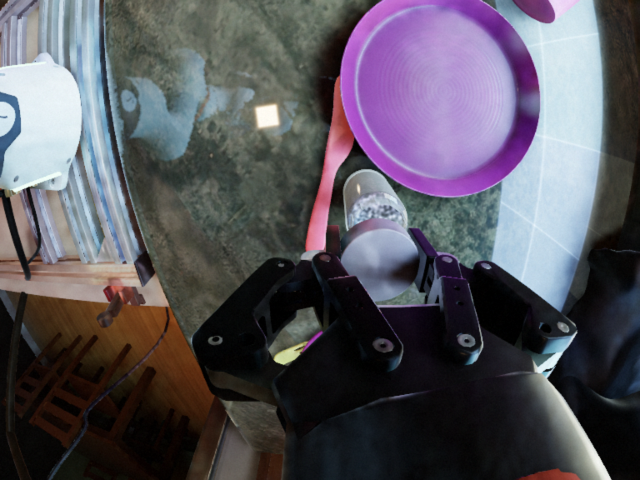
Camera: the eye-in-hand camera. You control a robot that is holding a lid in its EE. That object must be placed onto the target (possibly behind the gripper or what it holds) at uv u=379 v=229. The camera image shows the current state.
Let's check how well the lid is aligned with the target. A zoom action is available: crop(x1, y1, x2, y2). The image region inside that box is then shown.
crop(290, 140, 440, 290)
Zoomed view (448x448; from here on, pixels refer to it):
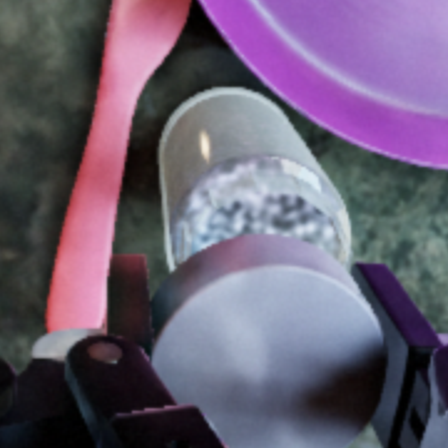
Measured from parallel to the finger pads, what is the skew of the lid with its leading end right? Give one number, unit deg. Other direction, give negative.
0
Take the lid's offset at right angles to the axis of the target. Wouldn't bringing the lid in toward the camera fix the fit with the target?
Yes
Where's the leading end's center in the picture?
(255, 342)
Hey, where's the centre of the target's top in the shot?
(267, 268)
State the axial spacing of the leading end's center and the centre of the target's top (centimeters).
2.6
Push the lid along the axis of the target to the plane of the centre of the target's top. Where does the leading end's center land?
(240, 283)
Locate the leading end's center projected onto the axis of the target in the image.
(286, 324)
